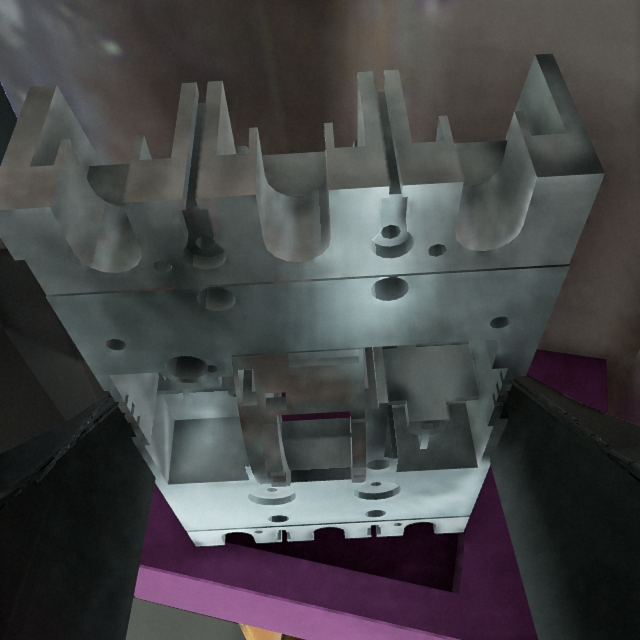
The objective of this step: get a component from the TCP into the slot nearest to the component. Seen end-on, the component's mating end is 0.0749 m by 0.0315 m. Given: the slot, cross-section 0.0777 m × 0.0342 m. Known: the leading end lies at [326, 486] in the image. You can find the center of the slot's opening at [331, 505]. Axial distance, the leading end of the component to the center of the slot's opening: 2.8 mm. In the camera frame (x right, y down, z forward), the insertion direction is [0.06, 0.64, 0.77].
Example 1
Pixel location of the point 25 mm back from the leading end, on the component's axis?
[323, 450]
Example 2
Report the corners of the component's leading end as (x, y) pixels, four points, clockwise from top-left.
[203, 445], [446, 432], [463, 532], [196, 546]
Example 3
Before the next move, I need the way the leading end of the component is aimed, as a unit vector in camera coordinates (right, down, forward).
[0.05, 0.59, 0.81]
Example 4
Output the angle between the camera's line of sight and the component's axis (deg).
22
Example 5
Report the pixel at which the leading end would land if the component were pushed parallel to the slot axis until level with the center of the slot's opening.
[327, 490]
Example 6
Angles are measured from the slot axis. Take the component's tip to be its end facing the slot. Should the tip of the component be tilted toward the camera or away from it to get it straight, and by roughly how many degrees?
Toward the camera, 4°
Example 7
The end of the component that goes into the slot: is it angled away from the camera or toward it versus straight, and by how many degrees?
Away from the camera, 4°
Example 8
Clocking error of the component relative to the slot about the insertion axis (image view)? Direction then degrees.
CCW 16 deg
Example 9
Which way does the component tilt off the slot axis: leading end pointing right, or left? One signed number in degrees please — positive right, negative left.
0
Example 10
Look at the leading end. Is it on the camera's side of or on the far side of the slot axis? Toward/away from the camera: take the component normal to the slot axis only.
Far side
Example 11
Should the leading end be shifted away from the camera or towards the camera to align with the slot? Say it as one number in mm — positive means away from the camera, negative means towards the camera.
-4.6
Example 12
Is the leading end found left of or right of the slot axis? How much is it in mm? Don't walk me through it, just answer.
0.6 mm left
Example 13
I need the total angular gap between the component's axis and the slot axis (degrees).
4
